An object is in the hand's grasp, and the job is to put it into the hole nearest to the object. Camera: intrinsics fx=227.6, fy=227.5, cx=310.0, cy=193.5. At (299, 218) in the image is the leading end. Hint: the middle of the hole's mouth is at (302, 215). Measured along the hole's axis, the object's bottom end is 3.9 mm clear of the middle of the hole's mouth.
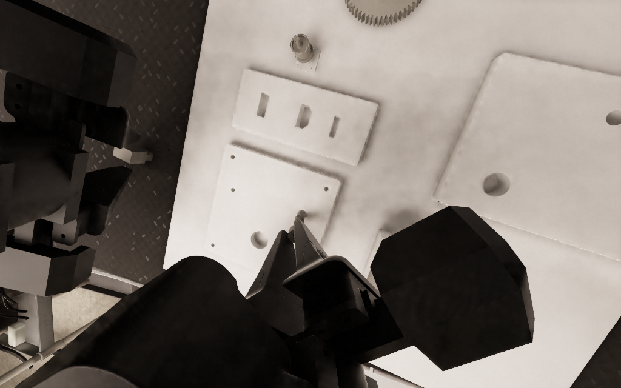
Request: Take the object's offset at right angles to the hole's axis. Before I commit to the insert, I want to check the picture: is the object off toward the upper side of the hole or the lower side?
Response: It's off toward the lower side in the picture.
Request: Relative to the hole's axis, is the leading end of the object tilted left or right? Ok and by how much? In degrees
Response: Hard to tell from this view: probably between 38° left and 34° right. A closer look or another angle would help.
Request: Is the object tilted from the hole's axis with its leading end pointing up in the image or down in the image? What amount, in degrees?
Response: Hard to tell from this view: somewhere between 51° up and 21° down. A closer look or another angle would help.
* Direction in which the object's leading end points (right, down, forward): [0.05, -0.39, 0.92]
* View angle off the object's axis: 29°
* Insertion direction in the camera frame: [0.22, -0.15, 0.96]
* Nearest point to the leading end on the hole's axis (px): (301, 216)
